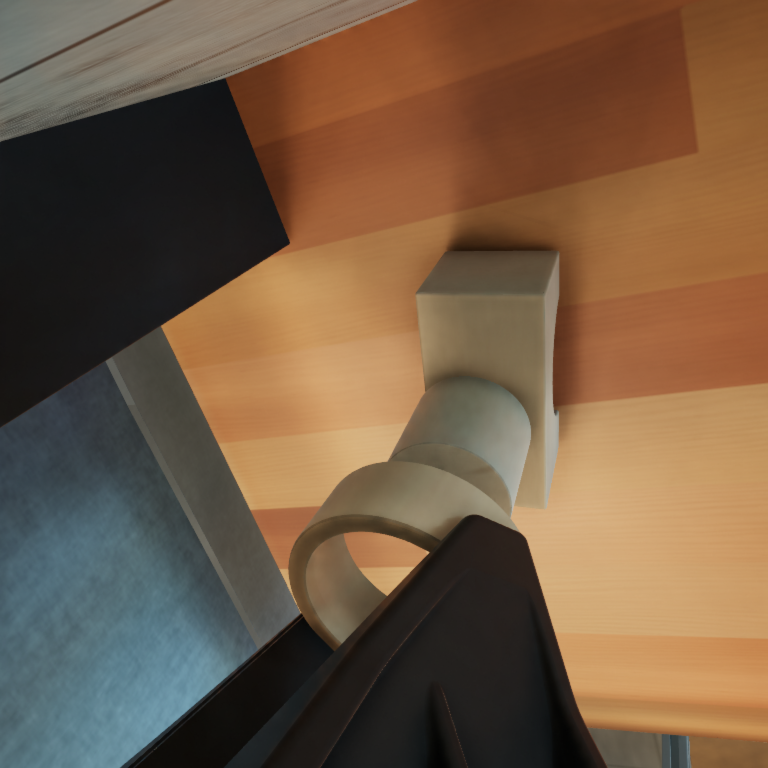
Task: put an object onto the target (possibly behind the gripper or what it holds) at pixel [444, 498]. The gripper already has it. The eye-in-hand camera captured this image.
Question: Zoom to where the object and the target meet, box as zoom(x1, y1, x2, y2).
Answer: zoom(280, 300, 670, 690)
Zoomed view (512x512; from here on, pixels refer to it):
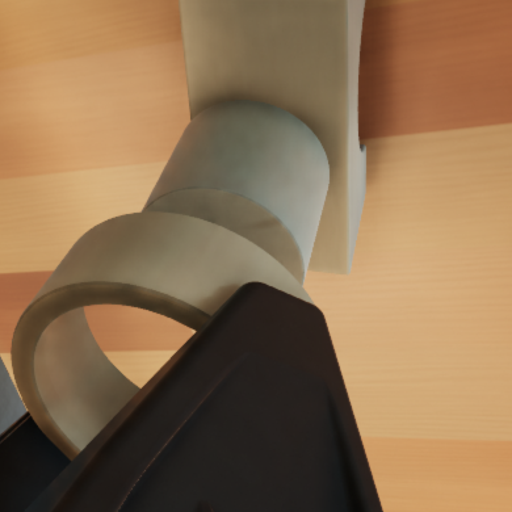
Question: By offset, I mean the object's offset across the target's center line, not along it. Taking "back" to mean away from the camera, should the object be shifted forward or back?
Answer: back
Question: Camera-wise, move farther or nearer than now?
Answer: Farther
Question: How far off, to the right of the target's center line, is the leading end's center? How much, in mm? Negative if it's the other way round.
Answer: 0
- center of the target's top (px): (215, 260)
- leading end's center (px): (189, 329)
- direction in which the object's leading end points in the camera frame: [0.39, -0.48, 0.79]
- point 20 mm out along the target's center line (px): (181, 347)
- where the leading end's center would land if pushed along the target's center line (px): (225, 236)
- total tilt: 5°
